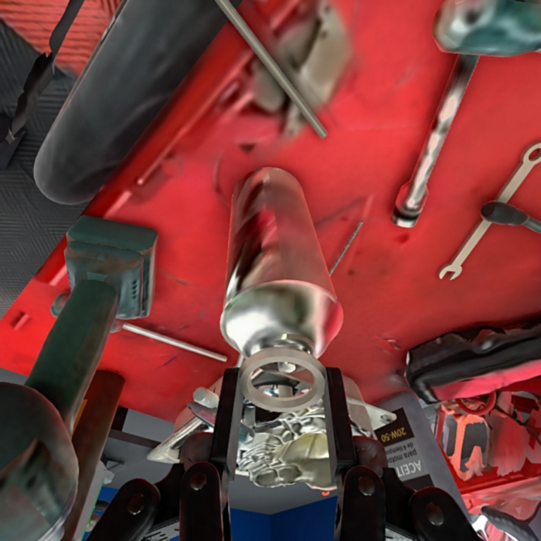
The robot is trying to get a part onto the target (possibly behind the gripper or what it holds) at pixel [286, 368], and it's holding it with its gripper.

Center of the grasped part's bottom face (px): [282, 376]
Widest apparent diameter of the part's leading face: 86 px
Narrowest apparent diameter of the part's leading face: 58 px
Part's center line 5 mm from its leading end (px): [282, 385]
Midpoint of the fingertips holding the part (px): [282, 376]
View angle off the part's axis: 51 degrees
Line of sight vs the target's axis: 59 degrees
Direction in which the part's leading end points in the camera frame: [0.05, -0.52, 0.85]
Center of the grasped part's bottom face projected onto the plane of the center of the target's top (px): [281, 369]
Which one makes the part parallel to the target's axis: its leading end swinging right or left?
Left
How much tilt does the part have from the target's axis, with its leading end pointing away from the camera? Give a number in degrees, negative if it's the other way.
9
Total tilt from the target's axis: 11 degrees
